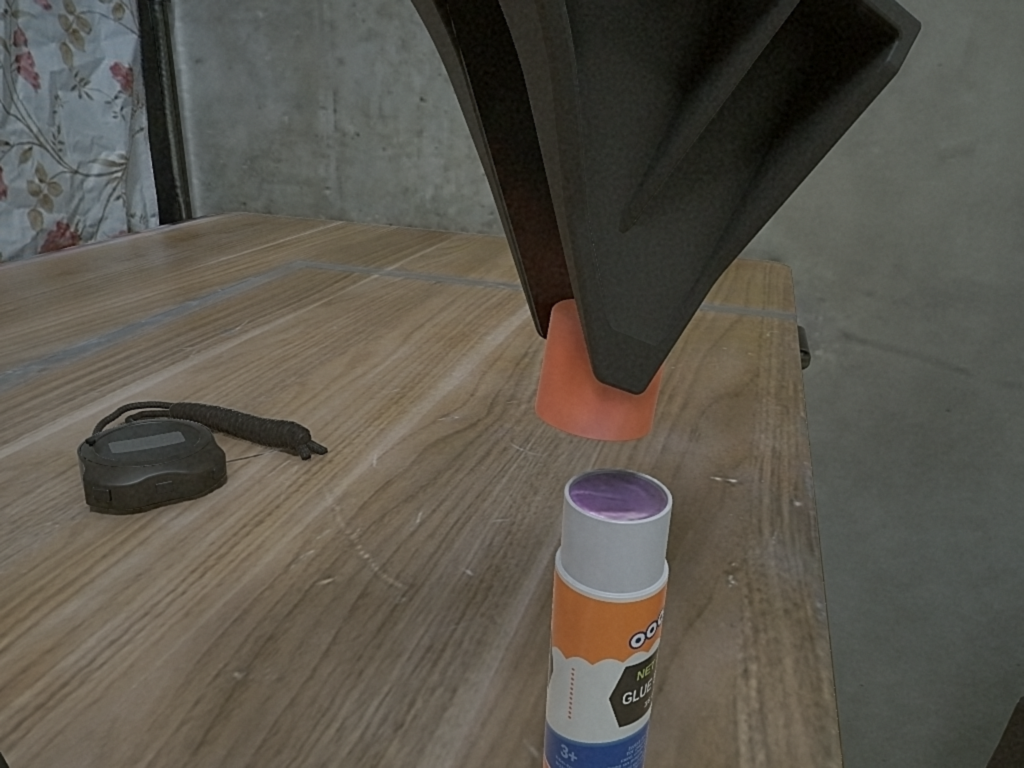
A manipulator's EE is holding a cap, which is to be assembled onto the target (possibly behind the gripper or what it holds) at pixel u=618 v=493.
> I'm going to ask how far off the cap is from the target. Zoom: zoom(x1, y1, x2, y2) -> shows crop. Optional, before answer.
zoom(460, 290, 750, 580)
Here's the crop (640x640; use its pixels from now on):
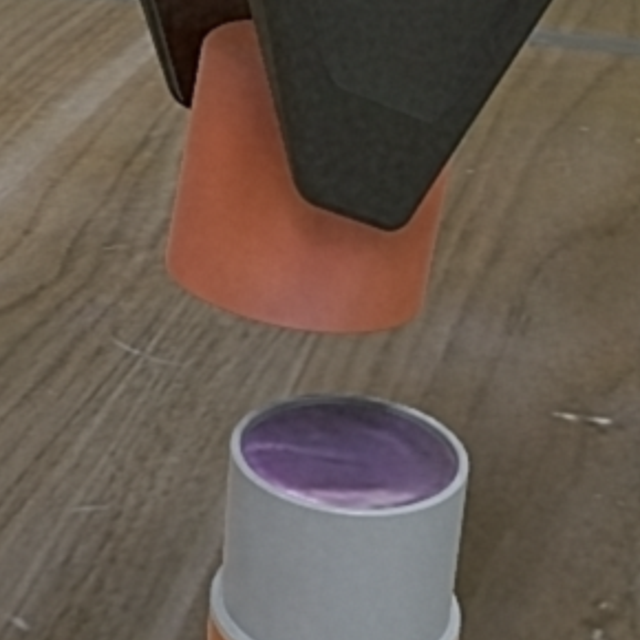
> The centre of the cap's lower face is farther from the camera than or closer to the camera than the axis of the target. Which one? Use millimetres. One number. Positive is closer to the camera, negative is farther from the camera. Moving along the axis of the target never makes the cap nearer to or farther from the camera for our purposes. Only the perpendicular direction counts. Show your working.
Leading end at (293, 279), target at (348, 448)
Gap along the axis ≈ 15.5 mm
Pushed straight on, it lands at (283, 409)
Its miss has a component of 32.0 px farther from the camera
Scale that way ≈ 4.66 px/mm
Offset = 32.0 / 4.66 = 6.9 mm
Answer: -6.9
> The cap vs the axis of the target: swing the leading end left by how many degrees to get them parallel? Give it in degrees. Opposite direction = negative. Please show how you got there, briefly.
Leading end at (293, 279)
10 mm back along its center line: (309, 189)
If it were straight, that would be at (300, 190)
The difference has a component of 9.6 px right
At about 9.84 px/mm, that's 9.6 / 9.84 = 1.0 mm
Its rear end leans asin(1.0 / 10) = 6° that way, so its leading end points left
Answer: -6
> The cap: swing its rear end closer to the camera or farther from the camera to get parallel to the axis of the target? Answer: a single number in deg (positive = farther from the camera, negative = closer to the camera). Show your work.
If it were straight, the cap would be seen about 66° from end-on
It's seen about 69° from end-on
Its rear end leans 69 - 66 = 3° farther from the camera, so its leading end points closer to the camera
Answer: -3
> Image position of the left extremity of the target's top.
(229, 436)
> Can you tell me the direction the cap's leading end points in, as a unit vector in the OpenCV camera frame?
[-0.13, 0.93, 0.34]
